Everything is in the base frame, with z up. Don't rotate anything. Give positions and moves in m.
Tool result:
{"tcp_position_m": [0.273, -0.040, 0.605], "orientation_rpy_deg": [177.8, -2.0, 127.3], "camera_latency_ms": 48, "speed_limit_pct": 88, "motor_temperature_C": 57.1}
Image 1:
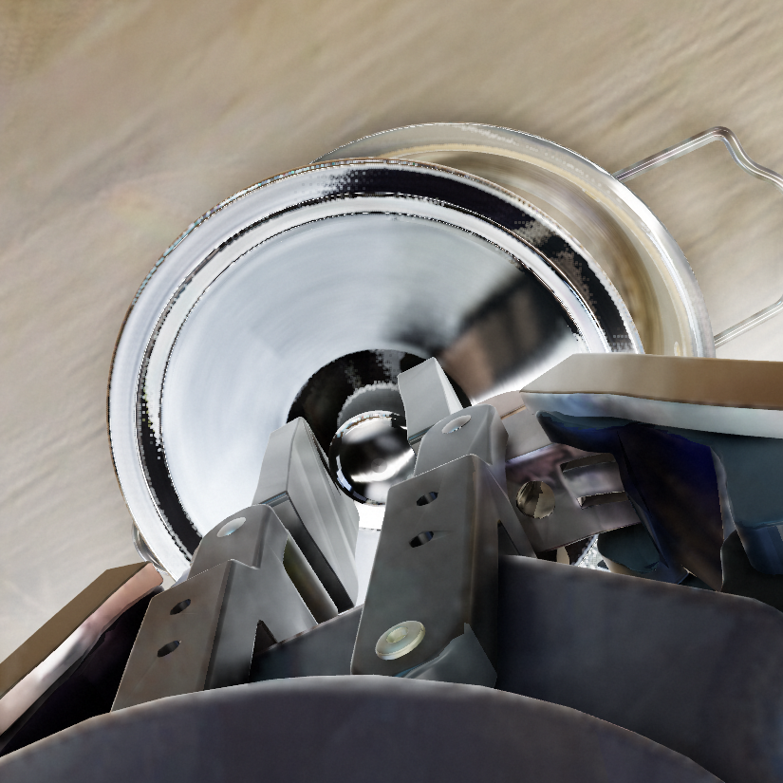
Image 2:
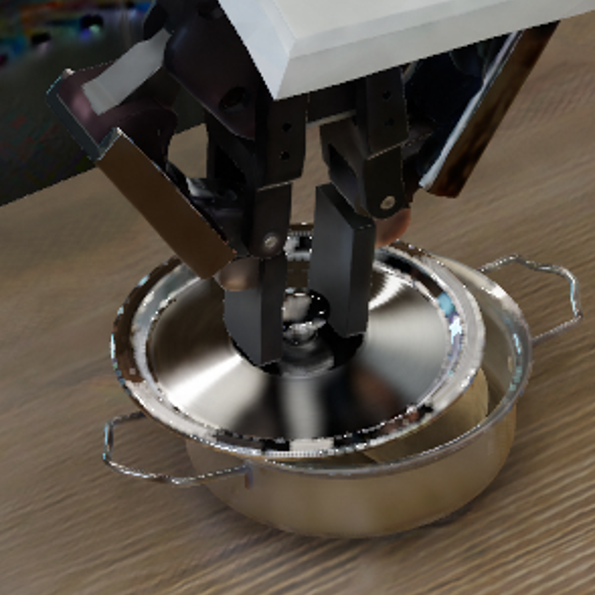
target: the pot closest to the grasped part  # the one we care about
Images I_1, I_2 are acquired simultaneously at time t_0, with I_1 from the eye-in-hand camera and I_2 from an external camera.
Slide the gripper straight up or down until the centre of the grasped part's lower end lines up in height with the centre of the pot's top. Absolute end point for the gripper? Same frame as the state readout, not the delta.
[0.273, -0.040, 0.598]
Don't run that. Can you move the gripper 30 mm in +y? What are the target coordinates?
[0.273, -0.010, 0.605]
